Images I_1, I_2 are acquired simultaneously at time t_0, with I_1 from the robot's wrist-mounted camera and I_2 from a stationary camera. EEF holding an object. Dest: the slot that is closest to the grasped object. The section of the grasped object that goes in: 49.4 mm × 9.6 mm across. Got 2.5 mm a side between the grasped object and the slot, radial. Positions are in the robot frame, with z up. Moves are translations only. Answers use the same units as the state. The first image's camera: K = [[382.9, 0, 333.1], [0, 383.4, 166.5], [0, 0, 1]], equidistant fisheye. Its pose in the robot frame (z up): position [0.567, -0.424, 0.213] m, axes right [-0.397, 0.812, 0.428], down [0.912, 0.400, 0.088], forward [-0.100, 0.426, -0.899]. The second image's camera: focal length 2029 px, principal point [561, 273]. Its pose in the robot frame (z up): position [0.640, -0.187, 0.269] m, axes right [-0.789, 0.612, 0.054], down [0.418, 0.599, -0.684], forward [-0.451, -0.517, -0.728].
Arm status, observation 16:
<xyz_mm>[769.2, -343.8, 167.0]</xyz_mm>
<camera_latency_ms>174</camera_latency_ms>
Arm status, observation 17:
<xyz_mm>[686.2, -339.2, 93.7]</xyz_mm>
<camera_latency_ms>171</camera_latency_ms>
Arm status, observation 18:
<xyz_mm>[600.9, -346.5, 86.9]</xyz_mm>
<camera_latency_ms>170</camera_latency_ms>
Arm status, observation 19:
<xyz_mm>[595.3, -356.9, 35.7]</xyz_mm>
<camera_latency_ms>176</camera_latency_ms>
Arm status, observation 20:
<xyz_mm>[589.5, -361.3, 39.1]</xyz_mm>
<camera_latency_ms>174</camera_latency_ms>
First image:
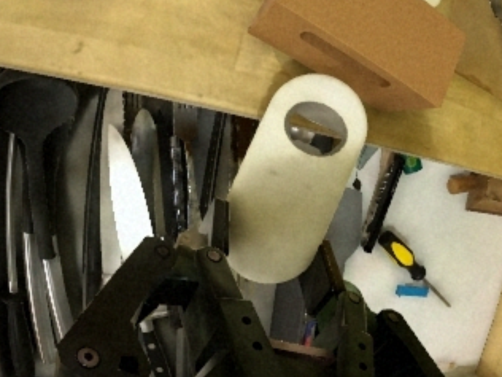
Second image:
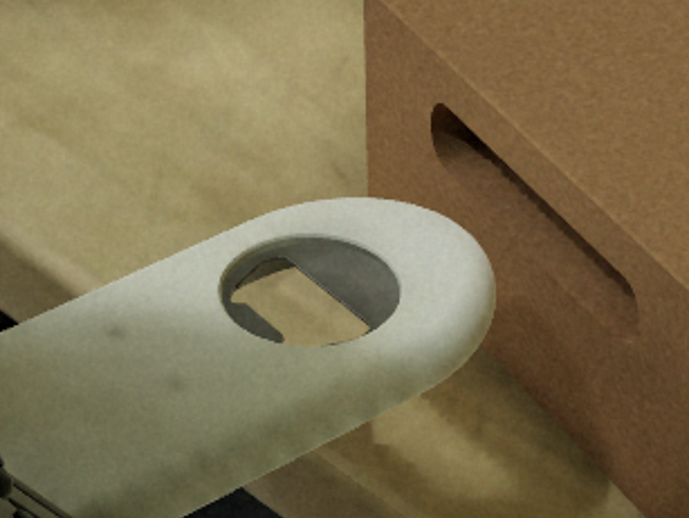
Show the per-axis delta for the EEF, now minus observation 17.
[-96.7, -22.1, -54.6]
